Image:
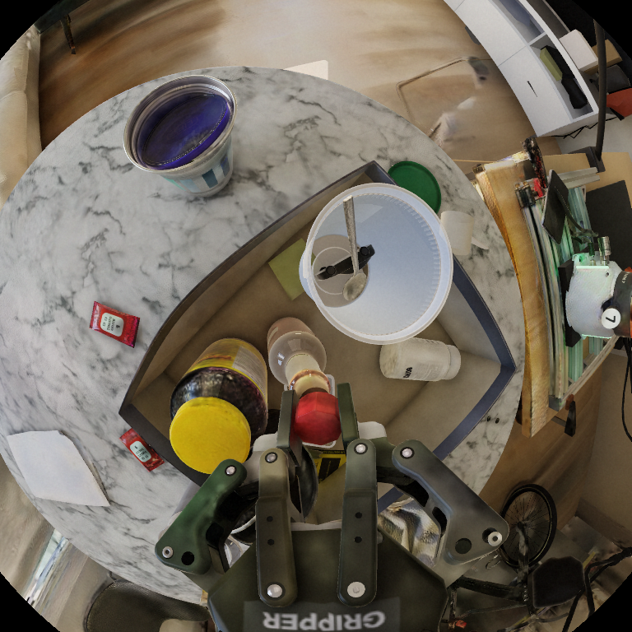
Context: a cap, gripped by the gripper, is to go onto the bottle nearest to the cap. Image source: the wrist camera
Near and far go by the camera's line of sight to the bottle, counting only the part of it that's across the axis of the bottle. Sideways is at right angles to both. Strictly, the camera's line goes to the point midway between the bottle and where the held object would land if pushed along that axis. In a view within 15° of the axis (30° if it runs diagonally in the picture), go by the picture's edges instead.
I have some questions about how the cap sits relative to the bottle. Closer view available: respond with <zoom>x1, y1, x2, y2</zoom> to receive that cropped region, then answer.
<zoom>280, 360, 380, 460</zoom>
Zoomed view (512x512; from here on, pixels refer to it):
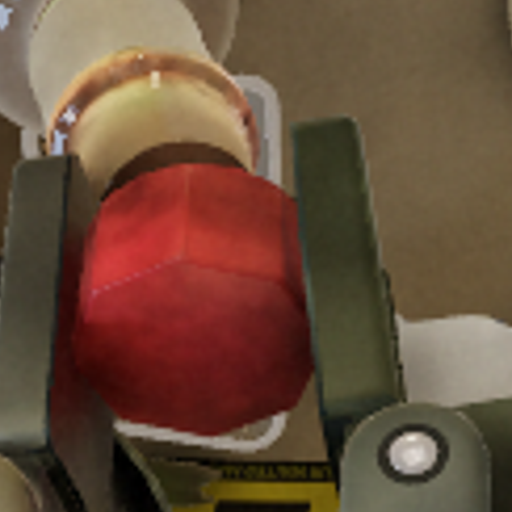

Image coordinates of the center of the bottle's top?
[179, 216]

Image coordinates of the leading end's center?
[200, 256]

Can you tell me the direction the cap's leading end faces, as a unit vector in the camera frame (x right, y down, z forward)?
[0.03, -0.38, 0.93]

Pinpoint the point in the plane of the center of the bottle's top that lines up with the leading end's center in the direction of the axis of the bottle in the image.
[184, 218]

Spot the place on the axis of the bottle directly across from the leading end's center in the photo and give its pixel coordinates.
[195, 254]

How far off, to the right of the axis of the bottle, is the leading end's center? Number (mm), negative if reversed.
0.4

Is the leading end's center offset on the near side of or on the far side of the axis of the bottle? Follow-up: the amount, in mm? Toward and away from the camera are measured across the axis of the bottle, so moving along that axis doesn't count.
Far side, 0.5 mm

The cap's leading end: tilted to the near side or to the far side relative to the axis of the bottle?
Near side

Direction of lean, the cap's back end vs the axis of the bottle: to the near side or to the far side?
Far side

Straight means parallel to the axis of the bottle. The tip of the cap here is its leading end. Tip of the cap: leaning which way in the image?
Right
